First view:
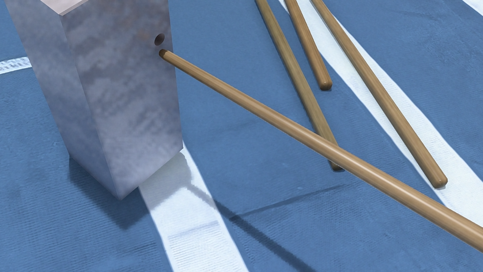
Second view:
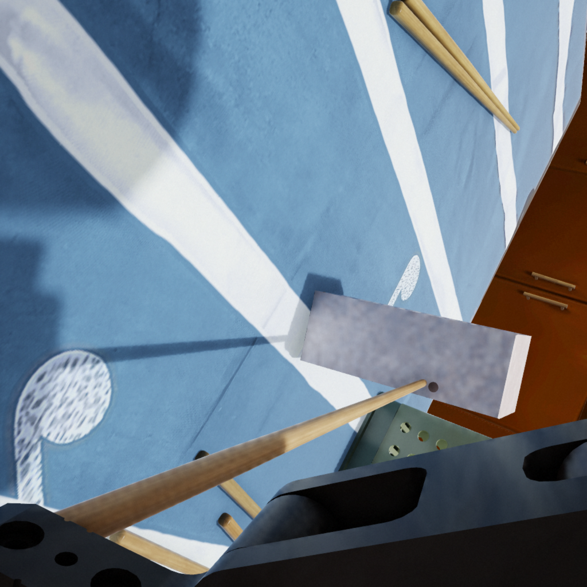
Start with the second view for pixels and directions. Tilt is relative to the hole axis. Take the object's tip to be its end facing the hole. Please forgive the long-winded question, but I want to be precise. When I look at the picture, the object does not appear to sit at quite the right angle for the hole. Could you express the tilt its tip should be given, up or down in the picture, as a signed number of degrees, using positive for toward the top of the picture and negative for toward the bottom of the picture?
-5°
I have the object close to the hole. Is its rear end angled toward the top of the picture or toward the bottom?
Bottom
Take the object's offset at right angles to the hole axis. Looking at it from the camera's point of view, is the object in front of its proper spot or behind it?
behind
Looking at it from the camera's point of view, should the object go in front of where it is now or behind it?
front
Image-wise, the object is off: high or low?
High
